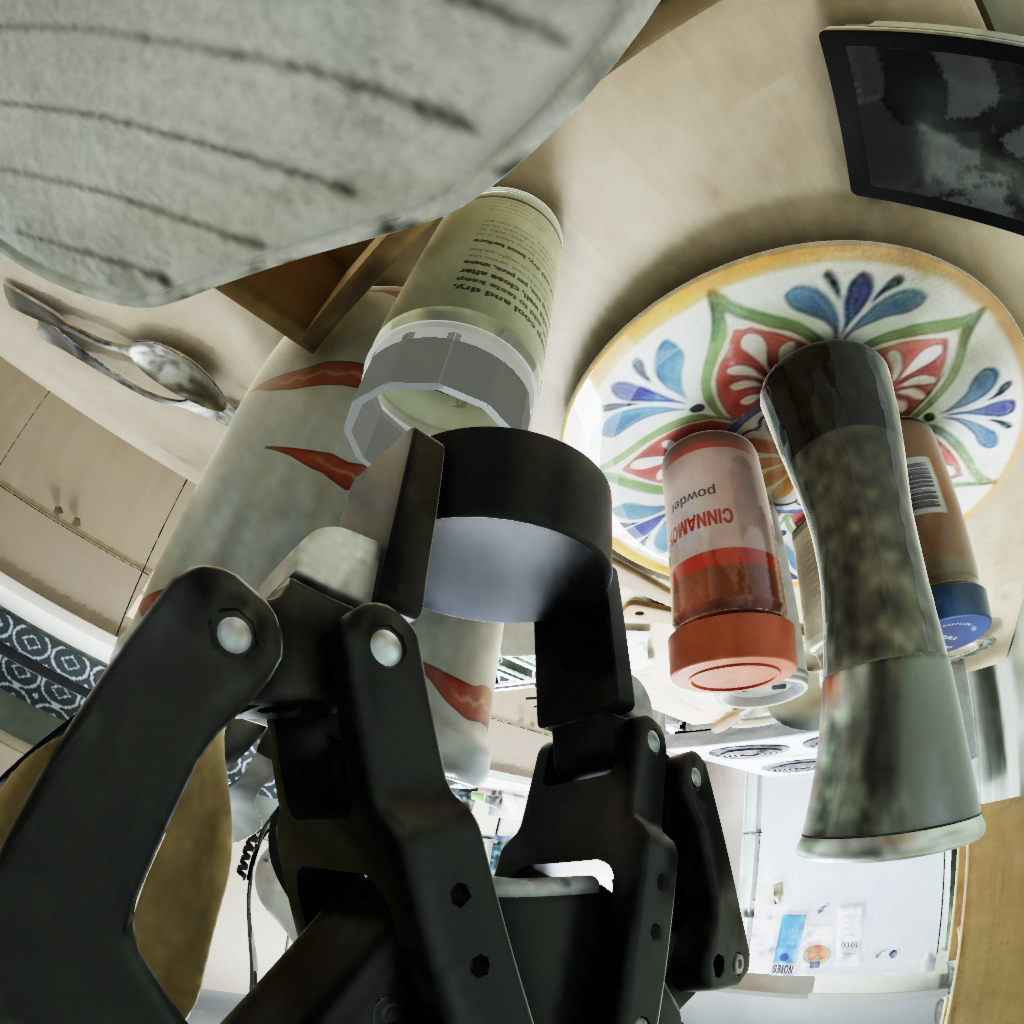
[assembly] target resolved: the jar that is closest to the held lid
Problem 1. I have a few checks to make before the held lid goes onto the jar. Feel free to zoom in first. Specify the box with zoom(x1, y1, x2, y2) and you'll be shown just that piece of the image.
zoom(180, 280, 770, 870)
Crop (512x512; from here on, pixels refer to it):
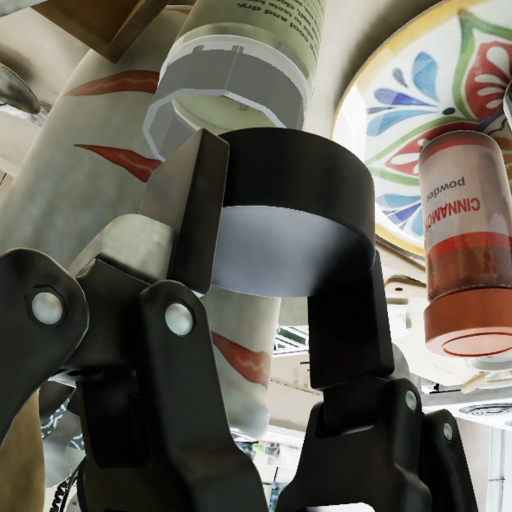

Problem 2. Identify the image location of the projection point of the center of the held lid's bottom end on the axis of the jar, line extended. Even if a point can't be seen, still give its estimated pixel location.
(208, 180)

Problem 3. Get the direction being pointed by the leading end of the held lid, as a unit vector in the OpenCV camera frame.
[0.07, -0.83, 0.56]

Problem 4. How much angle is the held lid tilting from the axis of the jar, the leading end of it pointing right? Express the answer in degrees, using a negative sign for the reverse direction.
-4.1

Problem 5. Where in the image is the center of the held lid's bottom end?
(275, 191)

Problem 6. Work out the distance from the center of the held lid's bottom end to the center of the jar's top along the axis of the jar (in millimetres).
11.4

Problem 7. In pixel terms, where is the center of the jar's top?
(218, 147)

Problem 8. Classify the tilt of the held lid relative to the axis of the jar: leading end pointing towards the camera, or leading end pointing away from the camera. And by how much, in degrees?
1.5° away

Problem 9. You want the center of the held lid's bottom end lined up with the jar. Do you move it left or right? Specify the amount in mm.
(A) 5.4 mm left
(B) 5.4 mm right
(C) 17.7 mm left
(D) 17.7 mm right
C

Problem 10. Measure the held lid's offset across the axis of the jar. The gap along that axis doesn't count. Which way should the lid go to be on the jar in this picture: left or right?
left

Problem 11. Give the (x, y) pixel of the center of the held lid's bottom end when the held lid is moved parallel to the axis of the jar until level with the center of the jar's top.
(282, 157)
